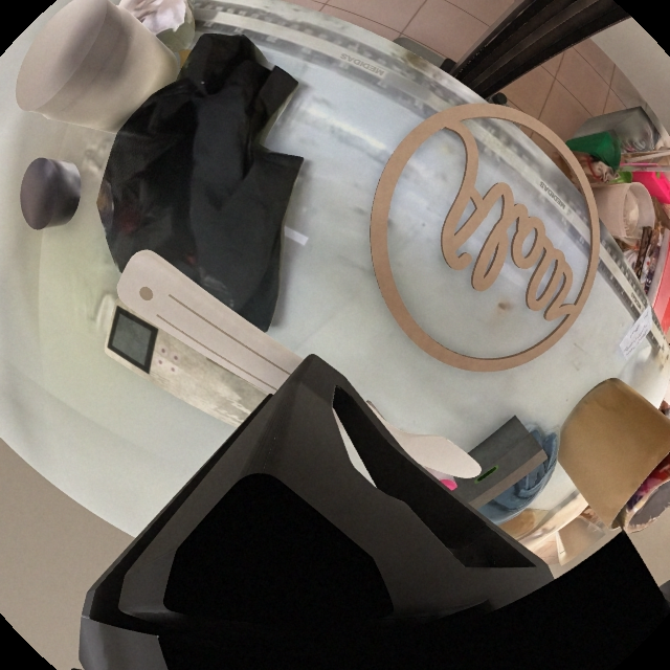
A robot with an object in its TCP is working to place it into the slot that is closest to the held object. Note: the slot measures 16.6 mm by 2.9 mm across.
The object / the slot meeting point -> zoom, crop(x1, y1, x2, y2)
crop(420, 430, 530, 540)
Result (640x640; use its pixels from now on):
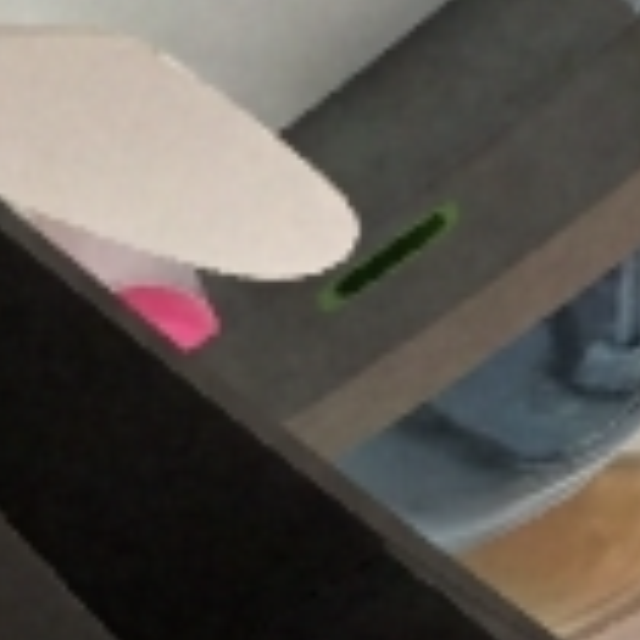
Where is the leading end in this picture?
(332, 260)
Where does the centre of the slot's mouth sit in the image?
(388, 257)
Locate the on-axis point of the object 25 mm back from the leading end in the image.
(240, 214)
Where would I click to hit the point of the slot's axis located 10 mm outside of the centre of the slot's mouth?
(362, 241)
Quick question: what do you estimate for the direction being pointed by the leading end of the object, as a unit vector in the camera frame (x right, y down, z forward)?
[0.70, 0.53, 0.49]
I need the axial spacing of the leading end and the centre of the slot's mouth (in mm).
34
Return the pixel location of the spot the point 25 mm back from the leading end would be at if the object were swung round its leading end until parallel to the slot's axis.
(241, 207)
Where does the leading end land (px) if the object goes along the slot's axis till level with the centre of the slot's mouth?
(427, 315)
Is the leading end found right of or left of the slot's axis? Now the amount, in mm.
3 mm right
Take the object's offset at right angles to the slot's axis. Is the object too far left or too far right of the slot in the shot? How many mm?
Right, 3 mm
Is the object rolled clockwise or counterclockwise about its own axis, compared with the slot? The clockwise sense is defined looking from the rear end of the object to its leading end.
clockwise
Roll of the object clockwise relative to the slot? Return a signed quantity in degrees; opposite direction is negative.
5.4
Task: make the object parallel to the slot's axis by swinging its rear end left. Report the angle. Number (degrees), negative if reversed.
-0.5
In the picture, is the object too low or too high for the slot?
It's too low in the picture.
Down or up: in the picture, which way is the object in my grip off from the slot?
down
